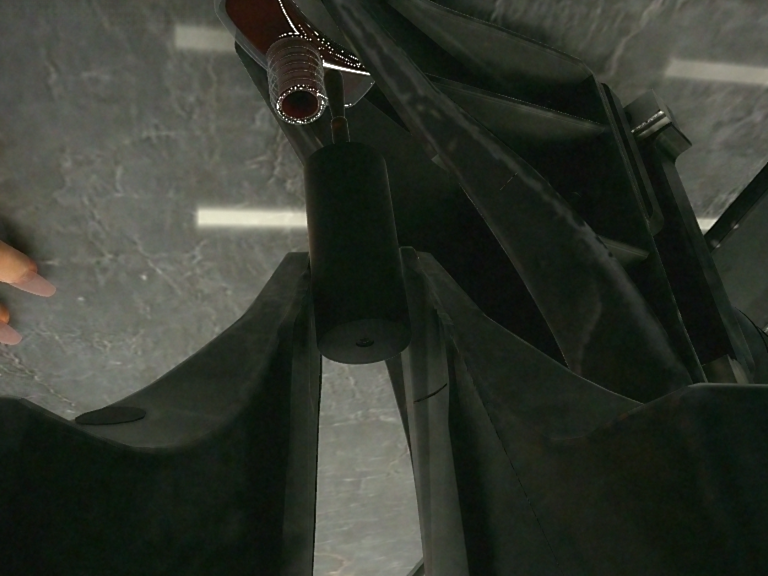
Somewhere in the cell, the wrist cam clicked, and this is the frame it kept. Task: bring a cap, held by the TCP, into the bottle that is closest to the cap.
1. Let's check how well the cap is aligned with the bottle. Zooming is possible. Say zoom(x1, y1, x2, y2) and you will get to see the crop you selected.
zoom(220, 0, 460, 240)
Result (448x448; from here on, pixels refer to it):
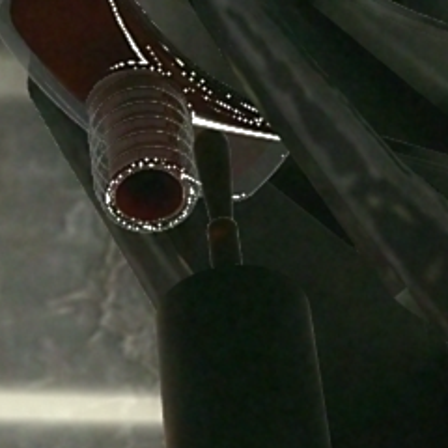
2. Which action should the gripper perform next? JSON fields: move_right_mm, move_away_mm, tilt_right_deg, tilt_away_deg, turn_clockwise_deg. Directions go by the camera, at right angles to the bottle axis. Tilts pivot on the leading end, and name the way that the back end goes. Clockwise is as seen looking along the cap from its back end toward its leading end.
{"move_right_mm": -7.2, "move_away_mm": 7.5, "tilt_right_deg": 1, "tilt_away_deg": -1, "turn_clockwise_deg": 0}
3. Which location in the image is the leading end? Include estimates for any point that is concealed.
(210, 138)
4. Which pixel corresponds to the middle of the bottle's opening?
(149, 196)
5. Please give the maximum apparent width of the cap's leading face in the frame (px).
36
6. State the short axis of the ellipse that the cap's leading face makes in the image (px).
28
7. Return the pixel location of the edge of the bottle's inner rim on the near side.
(145, 170)
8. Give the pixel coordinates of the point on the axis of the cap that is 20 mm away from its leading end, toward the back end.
(226, 279)
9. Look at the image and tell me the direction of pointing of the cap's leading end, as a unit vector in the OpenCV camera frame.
[-0.11, -0.84, 0.54]
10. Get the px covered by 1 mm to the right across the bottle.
9.1
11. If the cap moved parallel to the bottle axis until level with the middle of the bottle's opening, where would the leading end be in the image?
(209, 136)
